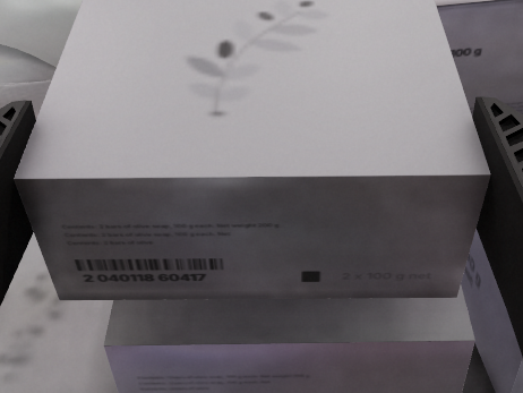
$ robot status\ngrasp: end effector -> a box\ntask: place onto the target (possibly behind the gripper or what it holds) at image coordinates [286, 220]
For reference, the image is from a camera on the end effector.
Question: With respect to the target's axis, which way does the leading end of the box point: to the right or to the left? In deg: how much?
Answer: Left, 1°
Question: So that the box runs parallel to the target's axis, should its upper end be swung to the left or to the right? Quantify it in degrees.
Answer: Left, 1°
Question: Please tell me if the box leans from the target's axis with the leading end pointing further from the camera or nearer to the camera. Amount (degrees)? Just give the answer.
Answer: Further, 3°
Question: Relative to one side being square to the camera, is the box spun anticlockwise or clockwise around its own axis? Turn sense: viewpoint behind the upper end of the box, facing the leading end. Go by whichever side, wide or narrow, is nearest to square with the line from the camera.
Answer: Clockwise
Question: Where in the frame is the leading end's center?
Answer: (260, 171)
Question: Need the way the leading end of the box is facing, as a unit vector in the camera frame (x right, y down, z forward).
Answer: [0.01, 0.77, 0.63]
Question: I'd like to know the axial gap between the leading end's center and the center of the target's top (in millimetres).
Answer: 22.7 mm
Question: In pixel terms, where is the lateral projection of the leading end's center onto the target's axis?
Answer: (285, 169)
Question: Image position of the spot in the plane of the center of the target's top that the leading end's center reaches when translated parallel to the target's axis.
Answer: (262, 221)
